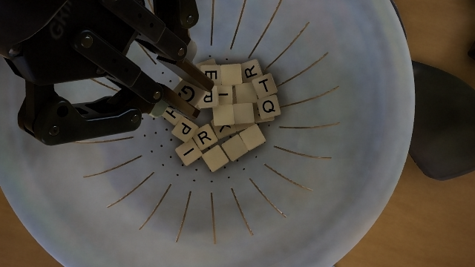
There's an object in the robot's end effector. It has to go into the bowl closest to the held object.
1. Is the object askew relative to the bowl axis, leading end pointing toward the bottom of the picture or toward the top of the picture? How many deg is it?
Can't tell exactly from this view: probably between 18° up and 21° down. A closer look or another angle would help.
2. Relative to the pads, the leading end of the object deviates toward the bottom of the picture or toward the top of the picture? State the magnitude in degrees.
Hard to tell from this view: probably between 15° up and 19° down. I'd look again from closer, or from another side.
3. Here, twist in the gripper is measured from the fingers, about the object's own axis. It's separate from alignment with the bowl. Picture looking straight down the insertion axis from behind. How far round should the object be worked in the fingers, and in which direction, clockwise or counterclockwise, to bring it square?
12° counterclockwise
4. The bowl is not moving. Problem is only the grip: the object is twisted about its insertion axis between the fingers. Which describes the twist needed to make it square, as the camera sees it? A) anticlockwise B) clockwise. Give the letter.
A
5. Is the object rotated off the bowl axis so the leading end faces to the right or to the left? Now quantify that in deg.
Unclear from this view: probably between 20° left and 17° right. I'd look again from closer, or from another side.
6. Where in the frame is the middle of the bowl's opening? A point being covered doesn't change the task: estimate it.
x=205, y=104
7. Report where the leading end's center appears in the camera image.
x=187, y=96
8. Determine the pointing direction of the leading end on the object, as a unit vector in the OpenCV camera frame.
[0.04, 0.15, 0.99]
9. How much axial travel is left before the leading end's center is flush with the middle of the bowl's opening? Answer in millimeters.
Can't tell exactly when looking along the axis: roughly 7 to 41 mm. A side view would help.
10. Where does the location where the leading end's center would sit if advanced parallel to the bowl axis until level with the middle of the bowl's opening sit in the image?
x=190, y=103
